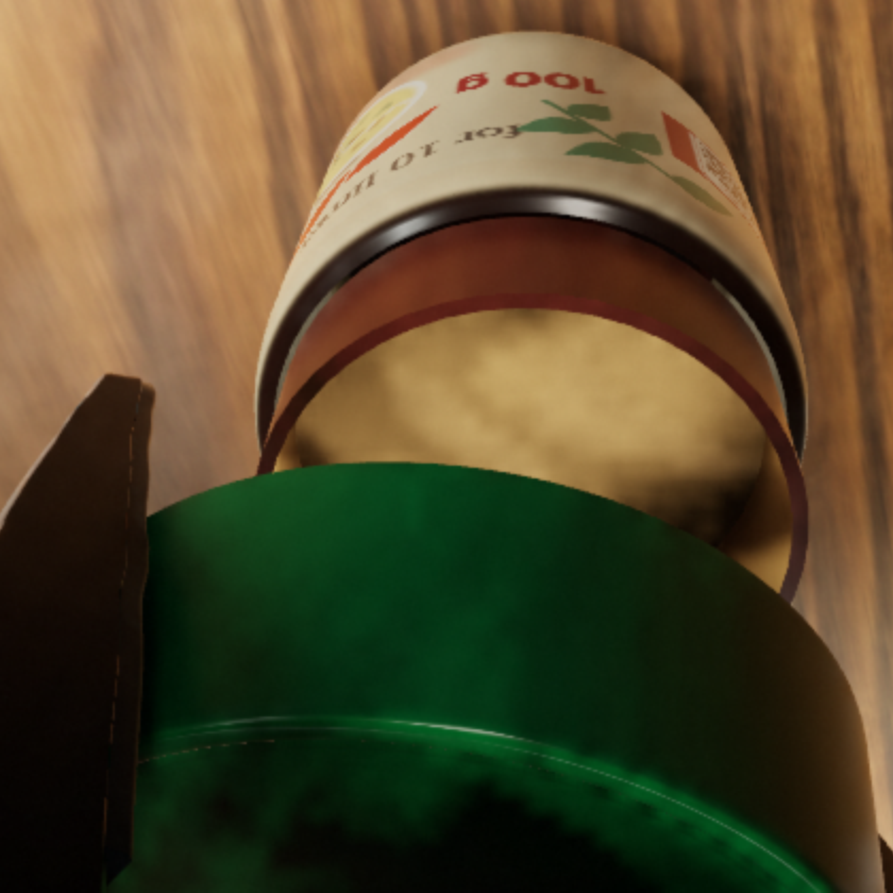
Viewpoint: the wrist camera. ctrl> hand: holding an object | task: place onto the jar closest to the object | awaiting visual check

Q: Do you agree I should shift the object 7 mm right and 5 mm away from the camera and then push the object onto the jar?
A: No. Tilt the object's tail end 2.7 degrees right and 10.1 degrees toward the camera, pivoting on its leading end. Then make that move, and slide it straight on.
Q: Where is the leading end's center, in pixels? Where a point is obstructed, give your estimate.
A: (440, 761)
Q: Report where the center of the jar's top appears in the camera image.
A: (526, 540)
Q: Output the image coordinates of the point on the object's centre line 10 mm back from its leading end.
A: (425, 875)
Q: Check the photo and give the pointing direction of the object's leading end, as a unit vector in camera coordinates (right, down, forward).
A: [0.11, -0.59, 0.80]
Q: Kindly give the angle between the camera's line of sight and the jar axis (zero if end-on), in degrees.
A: 36.7
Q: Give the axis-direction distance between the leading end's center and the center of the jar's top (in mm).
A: 36
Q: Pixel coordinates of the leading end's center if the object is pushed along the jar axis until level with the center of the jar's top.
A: (462, 501)
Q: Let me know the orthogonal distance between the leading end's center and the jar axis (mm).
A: 8
